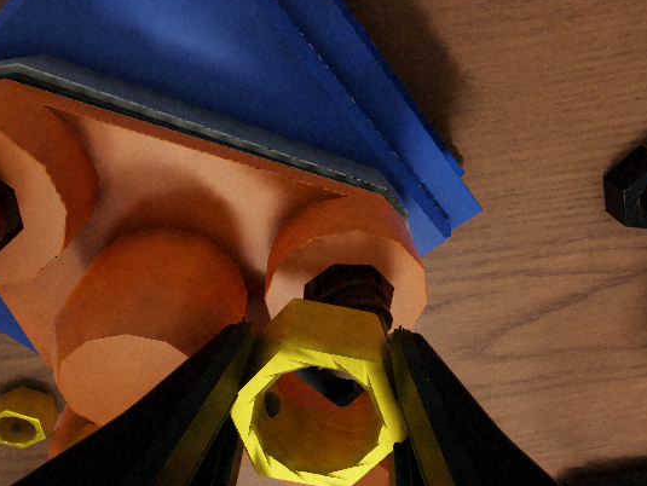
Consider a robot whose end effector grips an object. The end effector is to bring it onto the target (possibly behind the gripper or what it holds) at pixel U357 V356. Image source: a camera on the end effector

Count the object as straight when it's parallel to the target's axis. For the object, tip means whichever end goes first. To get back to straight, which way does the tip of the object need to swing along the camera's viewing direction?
Toward the camera

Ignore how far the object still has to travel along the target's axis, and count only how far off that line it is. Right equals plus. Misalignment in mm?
-8.0 mm

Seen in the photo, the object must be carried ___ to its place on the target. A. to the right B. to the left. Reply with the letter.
A

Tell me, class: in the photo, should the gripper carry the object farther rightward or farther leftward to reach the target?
It should carry it farther rightward.

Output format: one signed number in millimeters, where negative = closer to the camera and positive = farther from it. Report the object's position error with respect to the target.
-3.8

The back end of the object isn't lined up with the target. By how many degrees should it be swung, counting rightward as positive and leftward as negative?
+5°

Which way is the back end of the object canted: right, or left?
It's canted left.

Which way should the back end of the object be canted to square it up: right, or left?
It should be canted right.
